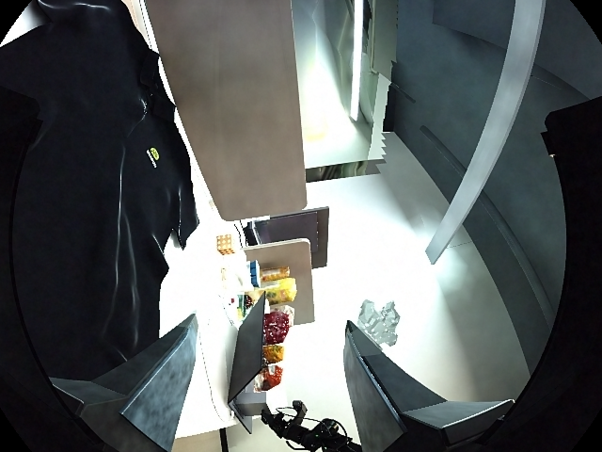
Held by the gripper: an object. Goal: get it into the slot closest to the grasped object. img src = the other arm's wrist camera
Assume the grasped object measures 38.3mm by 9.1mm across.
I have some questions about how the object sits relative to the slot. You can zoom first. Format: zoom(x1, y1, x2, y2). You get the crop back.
zoom(220, 352, 320, 452)
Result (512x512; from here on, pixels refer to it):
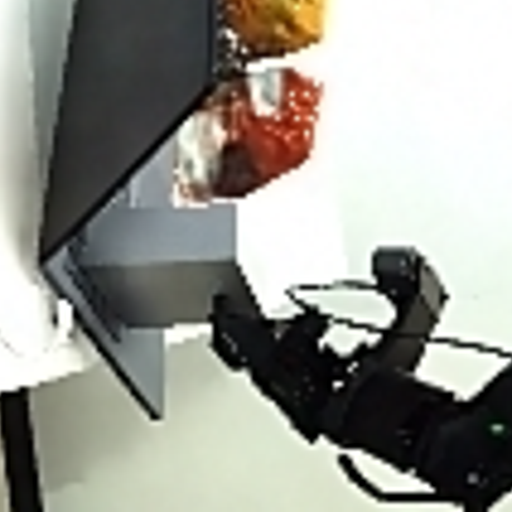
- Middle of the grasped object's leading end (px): [231, 305]
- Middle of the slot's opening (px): [219, 294]
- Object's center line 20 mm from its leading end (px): [229, 332]
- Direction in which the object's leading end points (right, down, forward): [-0.03, -0.33, 0.95]

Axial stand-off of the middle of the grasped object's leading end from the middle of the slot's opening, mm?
Hard to tell at this size: about 0 to 14 mm. A closer look would help.
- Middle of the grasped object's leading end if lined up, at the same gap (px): [219, 298]
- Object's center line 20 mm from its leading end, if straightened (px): [231, 332]
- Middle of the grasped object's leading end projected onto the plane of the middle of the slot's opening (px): [231, 301]

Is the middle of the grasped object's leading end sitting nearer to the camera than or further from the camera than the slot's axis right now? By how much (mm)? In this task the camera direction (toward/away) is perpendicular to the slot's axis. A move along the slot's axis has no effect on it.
Unclear from this view: probably between 2.0 mm further and 31.0 mm further. I'd look again from closer, or from another side.

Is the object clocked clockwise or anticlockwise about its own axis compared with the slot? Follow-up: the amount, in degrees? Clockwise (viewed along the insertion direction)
Can't tell exactly from this view: somewhere between 3.0° clockwise and 33.0° anticlockwise. A closer look or another angle would help.
